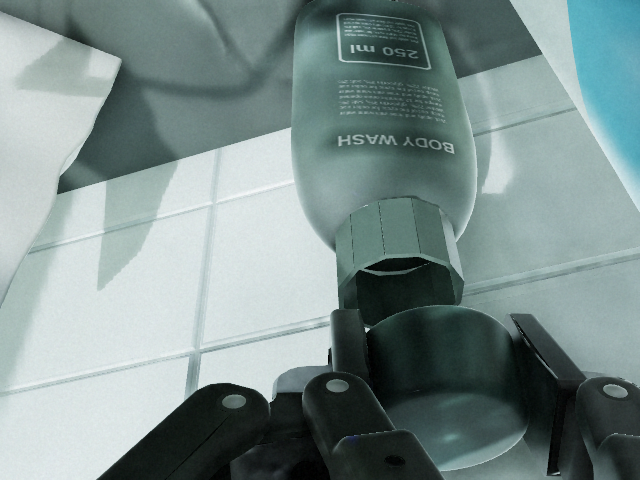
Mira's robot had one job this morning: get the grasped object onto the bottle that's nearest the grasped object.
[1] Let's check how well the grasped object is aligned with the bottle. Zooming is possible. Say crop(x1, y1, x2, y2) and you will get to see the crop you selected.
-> crop(260, 160, 580, 480)
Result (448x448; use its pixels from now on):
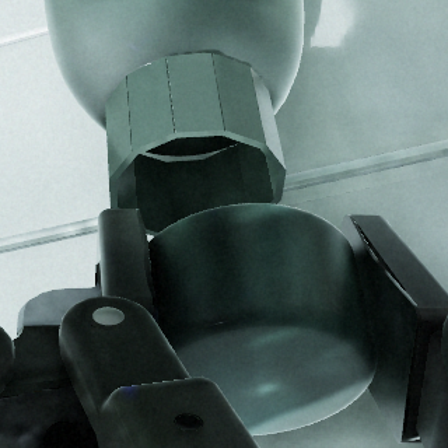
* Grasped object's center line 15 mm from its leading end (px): (253,338)
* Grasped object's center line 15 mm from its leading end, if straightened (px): (255,341)
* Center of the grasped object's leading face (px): (241,264)
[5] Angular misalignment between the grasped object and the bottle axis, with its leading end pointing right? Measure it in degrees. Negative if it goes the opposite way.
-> 1
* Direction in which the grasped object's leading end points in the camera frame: [0.00, -0.68, 0.74]
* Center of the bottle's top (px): (196,189)
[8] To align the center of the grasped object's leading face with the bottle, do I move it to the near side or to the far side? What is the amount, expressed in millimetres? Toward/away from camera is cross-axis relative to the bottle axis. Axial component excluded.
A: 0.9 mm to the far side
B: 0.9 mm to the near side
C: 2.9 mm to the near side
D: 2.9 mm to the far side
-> C
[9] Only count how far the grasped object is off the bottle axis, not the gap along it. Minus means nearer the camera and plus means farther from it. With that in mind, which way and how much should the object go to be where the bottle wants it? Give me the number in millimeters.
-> -2.9 mm
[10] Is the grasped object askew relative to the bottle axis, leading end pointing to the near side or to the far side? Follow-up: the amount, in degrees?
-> 4° to the far side
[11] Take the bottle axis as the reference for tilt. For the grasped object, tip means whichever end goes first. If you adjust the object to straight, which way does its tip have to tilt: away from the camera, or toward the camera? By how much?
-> Toward the camera, 4 degrees
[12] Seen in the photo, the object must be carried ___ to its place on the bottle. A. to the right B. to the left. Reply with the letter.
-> B
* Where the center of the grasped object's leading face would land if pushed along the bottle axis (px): (229,194)
